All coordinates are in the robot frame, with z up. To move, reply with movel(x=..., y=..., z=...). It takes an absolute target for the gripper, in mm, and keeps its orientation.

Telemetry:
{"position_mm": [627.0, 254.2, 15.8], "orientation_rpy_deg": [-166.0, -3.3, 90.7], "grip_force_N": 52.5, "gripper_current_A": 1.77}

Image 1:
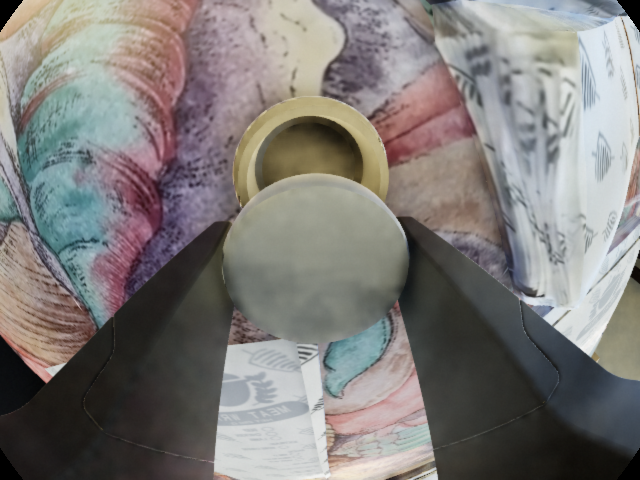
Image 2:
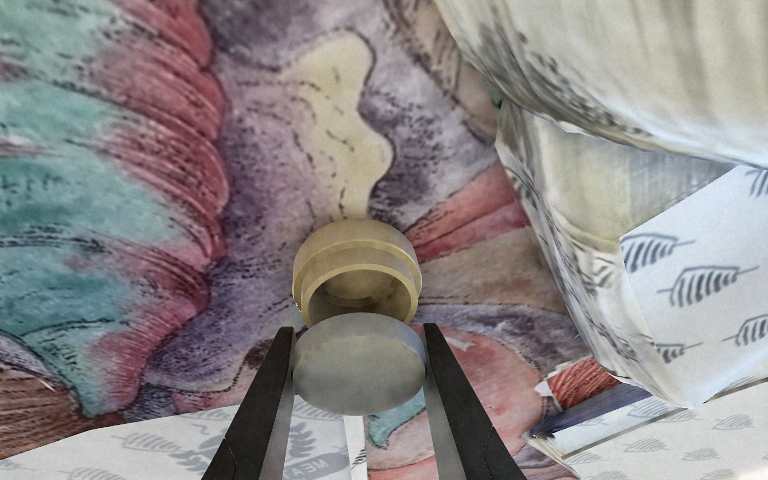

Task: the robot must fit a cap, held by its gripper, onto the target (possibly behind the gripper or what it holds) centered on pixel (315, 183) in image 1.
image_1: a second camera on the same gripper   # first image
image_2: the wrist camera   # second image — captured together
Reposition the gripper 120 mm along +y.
movel(x=627.0, y=374.2, z=15.8)
